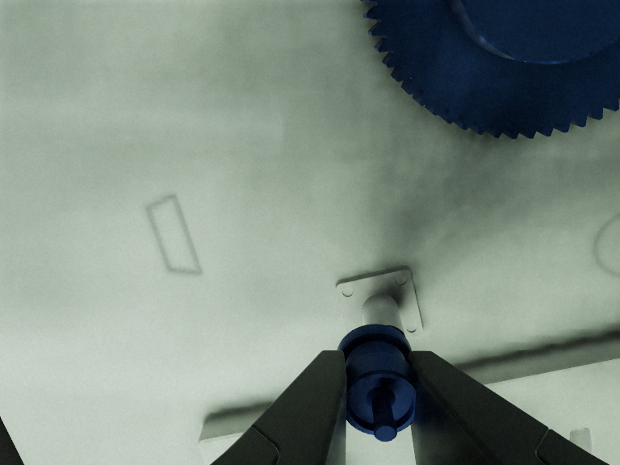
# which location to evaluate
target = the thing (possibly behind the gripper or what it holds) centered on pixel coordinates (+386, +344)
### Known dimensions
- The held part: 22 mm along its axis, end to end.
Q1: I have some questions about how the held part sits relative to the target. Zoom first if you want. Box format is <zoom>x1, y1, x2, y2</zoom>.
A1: <zoom>240, 270, 430, 460</zoom>
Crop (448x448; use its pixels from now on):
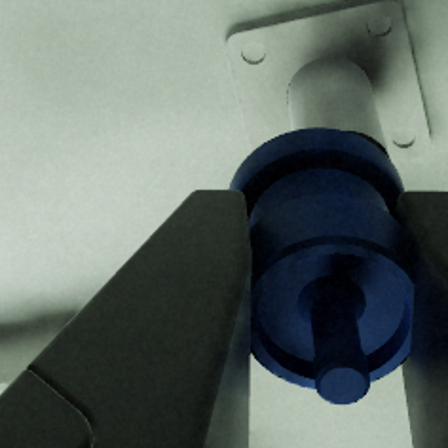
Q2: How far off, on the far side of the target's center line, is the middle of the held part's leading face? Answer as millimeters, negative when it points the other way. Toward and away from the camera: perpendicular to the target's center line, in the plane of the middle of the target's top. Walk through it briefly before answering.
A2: Leading end at (315, 202), target at (345, 176)
Gap along the axis ≈ 6.5 mm
Pushed straight on, it lands at (309, 163)
Its miss has a component of 18.4 px closer to the camera
Scale that way ≈ 10.09 px/mm
Offset = 18.4 / 10.09 = 1.8 mm
=> -1.8
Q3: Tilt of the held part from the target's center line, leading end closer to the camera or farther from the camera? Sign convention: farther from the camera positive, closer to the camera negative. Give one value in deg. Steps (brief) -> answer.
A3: If it were straight, the held part would be seen about 31° from end-on
It's seen about 33° from end-on
Its back end leans 33 - 31 = 2° farther from the camera, so its leading end points closer to the camera
=> -2
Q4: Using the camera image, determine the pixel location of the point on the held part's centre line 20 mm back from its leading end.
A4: (337, 361)
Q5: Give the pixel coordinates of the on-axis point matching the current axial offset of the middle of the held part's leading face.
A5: (352, 216)
